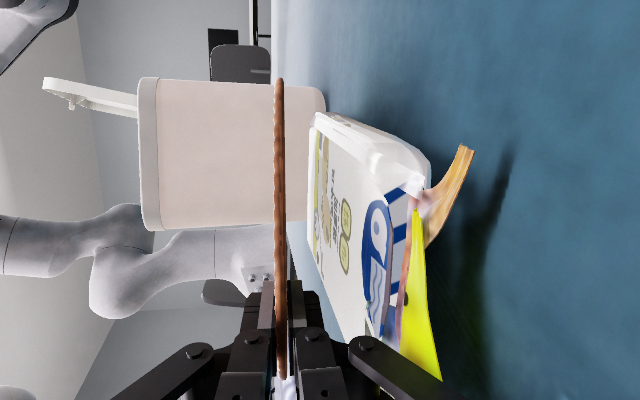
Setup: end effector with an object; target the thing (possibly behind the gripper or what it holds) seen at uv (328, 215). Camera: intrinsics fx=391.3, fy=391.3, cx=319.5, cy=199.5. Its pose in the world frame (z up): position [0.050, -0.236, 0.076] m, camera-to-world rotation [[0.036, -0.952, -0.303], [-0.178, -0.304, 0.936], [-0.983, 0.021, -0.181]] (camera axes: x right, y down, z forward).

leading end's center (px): [285, 225]
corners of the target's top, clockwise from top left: [309, 112], [382, 157], [362, 395], [305, 239]
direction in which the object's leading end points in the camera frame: [1.00, -0.01, 0.09]
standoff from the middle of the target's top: 26 mm
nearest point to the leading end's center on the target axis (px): [284, 216]
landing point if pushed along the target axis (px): [331, 224]

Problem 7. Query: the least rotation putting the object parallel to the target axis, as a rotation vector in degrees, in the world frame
[5, 1, 0]

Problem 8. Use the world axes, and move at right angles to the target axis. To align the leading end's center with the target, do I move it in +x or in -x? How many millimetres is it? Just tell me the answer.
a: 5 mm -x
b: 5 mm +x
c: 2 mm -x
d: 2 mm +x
d

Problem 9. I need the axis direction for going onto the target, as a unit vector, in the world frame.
[0.00, 0.00, -1.00]

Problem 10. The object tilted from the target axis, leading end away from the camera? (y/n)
no

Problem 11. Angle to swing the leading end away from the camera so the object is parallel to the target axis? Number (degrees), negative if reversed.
+5

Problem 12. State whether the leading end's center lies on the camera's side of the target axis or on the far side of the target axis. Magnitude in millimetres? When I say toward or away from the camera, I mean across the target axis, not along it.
Can't tell exactly from this view: somewhere between 15 mm to the camera's side and 2 mm to the camera's side. A closer look or another angle would help.

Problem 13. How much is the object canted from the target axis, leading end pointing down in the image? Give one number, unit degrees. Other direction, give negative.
+1
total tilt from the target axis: 6 deg
